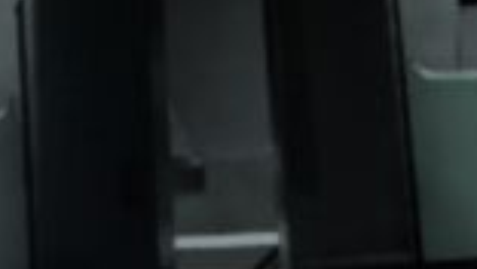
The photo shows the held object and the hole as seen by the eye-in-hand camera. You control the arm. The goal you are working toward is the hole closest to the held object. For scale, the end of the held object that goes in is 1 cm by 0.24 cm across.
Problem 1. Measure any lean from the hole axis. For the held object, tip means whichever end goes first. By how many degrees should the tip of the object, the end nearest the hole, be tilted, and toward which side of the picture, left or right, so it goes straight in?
3° to the left
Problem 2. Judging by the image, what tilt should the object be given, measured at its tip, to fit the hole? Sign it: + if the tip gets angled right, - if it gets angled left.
-3°
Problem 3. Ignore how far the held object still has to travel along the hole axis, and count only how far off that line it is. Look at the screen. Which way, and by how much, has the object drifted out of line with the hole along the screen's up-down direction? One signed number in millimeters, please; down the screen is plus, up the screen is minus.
-1 mm
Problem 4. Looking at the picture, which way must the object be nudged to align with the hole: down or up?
Down
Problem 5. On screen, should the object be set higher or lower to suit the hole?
lower
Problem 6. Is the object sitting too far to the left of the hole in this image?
No
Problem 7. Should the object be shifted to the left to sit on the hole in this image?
Yes
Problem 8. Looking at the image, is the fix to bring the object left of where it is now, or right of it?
The fix is to bring it left.
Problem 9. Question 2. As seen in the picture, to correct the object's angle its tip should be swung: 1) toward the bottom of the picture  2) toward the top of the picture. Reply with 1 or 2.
2
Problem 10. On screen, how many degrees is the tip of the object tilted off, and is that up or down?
15°, down
